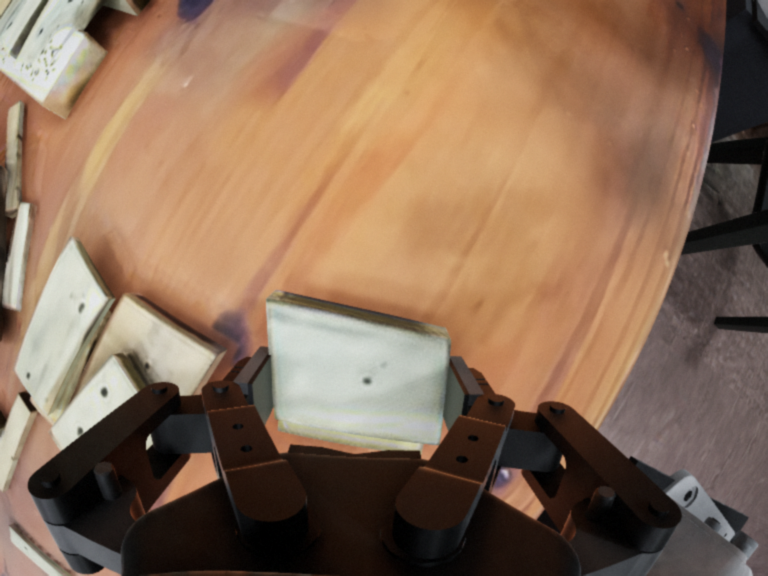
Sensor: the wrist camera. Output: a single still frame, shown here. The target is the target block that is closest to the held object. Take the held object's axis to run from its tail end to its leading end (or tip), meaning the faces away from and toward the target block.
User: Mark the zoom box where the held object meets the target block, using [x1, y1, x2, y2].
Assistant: [220, 180, 520, 480]
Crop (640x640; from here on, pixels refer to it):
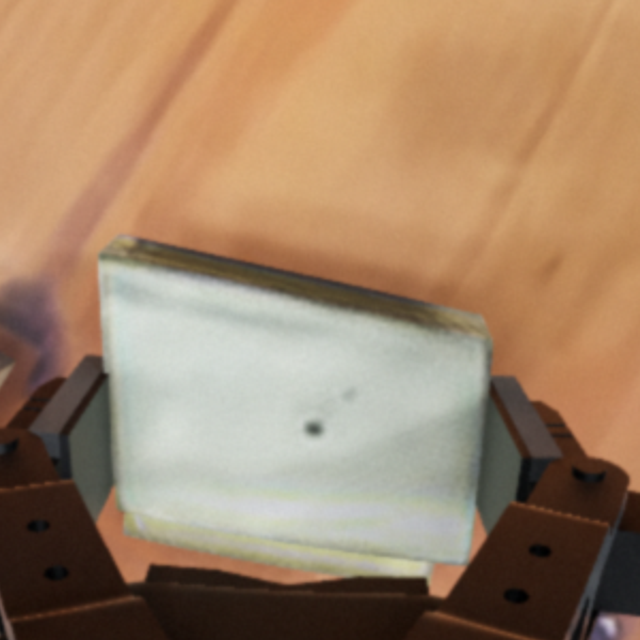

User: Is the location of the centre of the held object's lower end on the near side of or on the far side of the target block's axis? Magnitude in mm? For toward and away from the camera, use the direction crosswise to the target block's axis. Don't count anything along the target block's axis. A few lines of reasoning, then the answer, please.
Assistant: Leading end at (296, 394), target block at (289, 480)
Gap along the axis ≈ 7.1 mm
Pushed straight on, it lands at (297, 386)
Its miss has a component of 94.5 px to the near side
Scale that way ≈ 4.77 px/mm
Offset = 94.5 / 4.77 = 19.8 mm
=> 19.8 mm to the near side

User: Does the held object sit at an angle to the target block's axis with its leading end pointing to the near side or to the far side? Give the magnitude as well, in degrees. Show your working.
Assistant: Leading end at (296, 394)
10 mm back along its center line: (295, 414)
If it were straight, that would be at (294, 407)
The difference has a component of 6.6 px to the far side
At about 5.43 px/mm, that's 6.6 / 5.43 = 1.2 mm
Its tail end leans asin(1.2 / 10) = 7° that way, so its leading end points to the near side
=> 7° to the near side

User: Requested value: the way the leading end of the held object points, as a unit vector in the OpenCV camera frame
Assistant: [-0.04, -0.15, 0.99]
